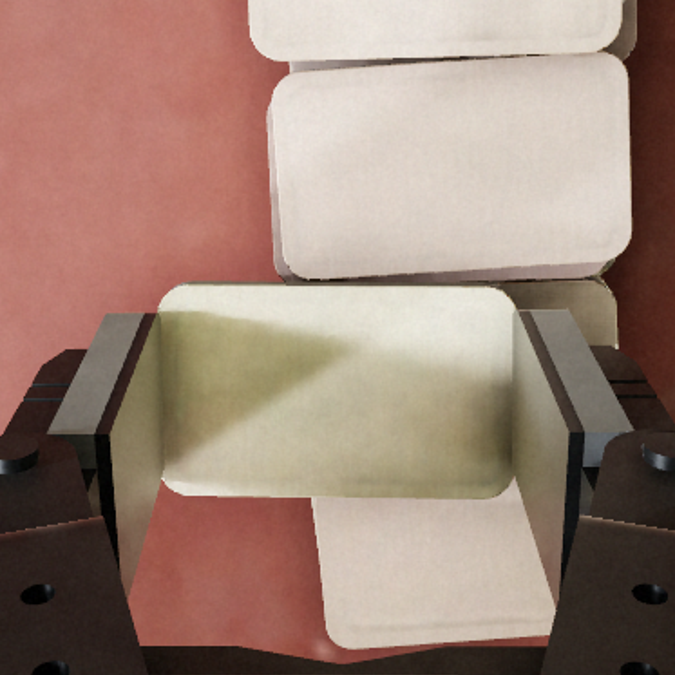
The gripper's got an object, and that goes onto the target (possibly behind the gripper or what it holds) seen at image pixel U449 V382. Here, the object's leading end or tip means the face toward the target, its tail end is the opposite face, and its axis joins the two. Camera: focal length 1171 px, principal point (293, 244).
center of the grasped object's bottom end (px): (336, 385)
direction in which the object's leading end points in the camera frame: [0.03, -0.09, 1.00]
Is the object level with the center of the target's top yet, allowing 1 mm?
no
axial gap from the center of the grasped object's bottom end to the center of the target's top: 8.6 mm
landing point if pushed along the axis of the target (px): (336, 367)
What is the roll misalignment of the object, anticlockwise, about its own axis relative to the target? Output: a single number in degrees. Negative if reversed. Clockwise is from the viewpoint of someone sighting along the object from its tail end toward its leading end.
-2.5
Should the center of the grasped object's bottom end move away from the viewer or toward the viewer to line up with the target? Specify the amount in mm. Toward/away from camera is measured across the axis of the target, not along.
away, 5.1 mm
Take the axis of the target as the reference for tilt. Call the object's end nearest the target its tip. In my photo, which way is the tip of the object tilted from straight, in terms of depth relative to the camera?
Away from the camera
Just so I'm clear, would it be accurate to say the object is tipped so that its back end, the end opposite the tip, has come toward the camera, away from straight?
Yes
